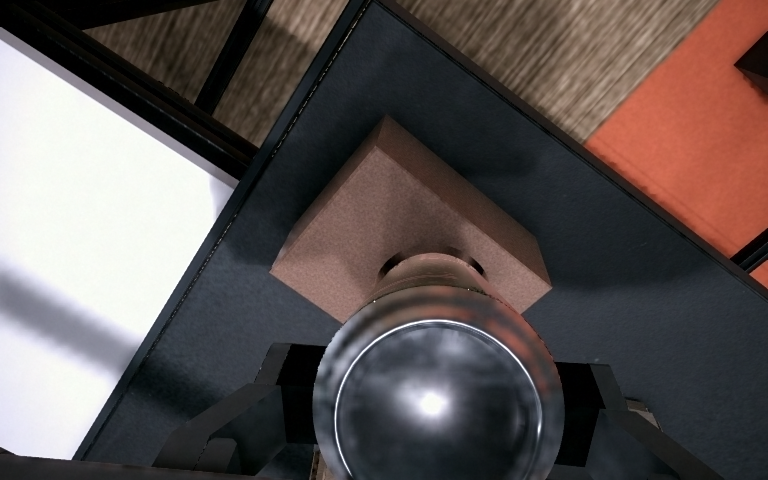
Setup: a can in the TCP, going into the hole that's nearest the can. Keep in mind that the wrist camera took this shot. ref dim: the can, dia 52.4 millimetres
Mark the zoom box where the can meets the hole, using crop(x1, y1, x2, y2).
crop(270, 70, 680, 480)
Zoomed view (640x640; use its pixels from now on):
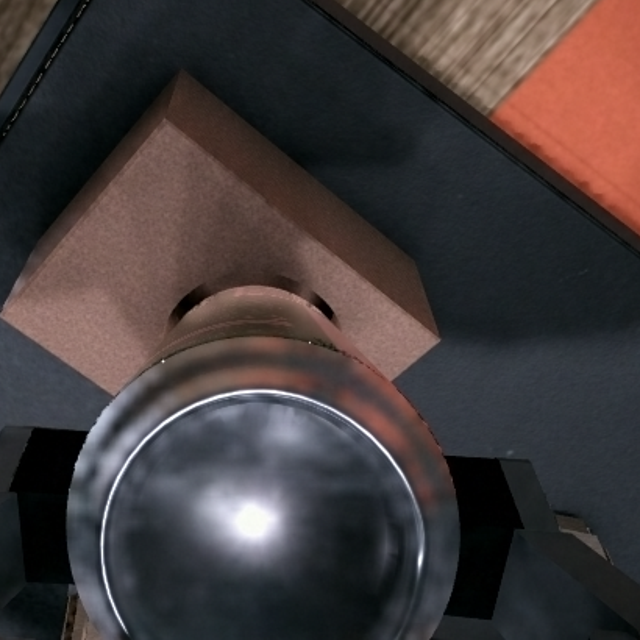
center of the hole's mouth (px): (252, 352)
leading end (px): (254, 376)
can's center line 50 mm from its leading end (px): (255, 413)
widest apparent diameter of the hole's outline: 184 px
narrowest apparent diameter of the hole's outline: 152 px
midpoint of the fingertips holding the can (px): (258, 469)
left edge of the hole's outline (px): (161, 349)
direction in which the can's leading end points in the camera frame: [0.08, -0.03, 1.00]
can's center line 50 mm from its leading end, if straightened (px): (252, 504)
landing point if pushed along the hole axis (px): (254, 353)

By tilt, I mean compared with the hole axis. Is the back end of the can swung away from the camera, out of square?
No

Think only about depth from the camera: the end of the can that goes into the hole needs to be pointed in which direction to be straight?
Toward the camera

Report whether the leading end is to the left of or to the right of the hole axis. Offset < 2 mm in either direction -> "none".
none

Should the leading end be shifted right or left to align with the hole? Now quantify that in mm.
left, 1 mm
